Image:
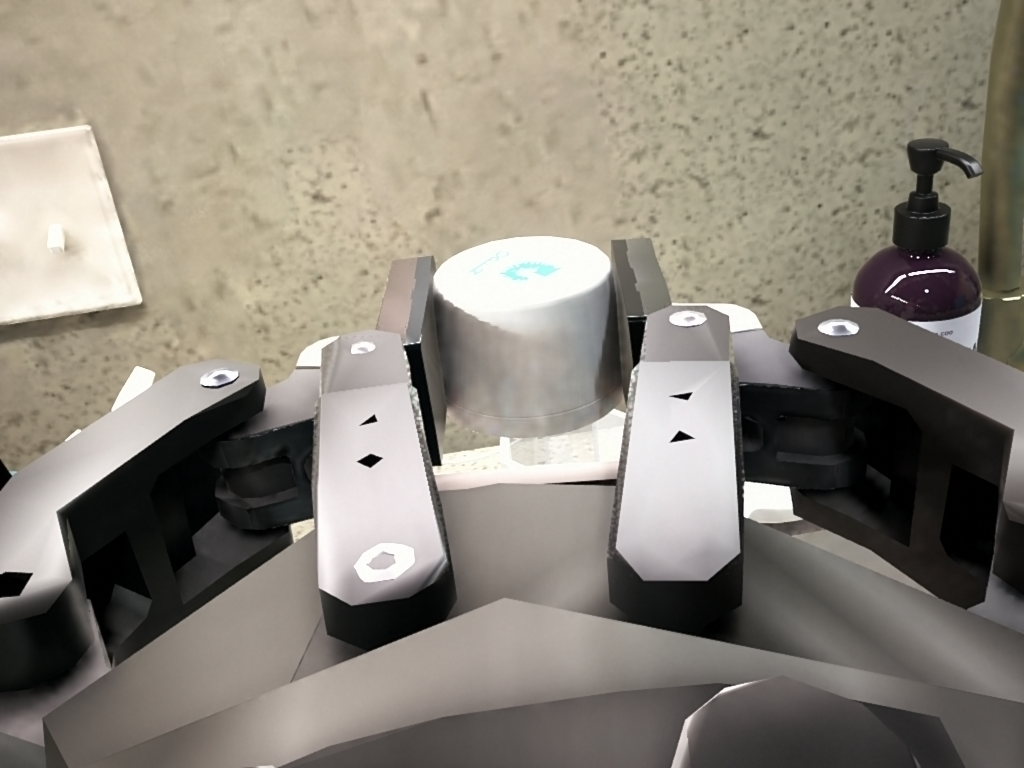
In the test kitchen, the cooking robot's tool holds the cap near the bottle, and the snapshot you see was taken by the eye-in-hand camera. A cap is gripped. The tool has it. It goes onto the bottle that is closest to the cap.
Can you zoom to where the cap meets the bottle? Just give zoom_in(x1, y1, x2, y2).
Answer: zoom_in(380, 220, 740, 580)
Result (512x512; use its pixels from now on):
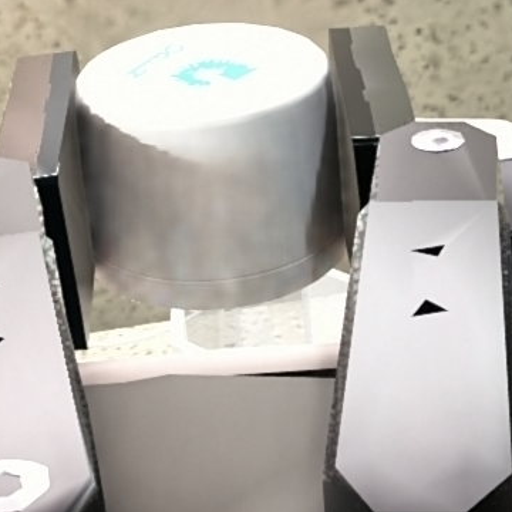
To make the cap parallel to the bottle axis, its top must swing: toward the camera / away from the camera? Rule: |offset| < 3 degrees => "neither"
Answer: neither
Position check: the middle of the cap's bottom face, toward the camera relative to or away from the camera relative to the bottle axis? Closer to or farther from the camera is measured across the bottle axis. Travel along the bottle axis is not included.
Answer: away
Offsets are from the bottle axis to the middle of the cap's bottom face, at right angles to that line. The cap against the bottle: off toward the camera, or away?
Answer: away
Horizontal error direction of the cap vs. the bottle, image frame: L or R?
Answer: L
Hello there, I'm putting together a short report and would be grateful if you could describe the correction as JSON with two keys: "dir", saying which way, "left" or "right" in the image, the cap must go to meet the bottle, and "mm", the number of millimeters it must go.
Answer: {"dir": "right", "mm": 6}
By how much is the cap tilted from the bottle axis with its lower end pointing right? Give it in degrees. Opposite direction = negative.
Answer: 0
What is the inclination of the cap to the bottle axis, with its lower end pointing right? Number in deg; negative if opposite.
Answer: 0
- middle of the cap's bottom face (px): (218, 242)
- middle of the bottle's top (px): (272, 312)
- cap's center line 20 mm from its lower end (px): (203, 93)
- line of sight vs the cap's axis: 61 degrees
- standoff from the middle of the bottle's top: 10 mm
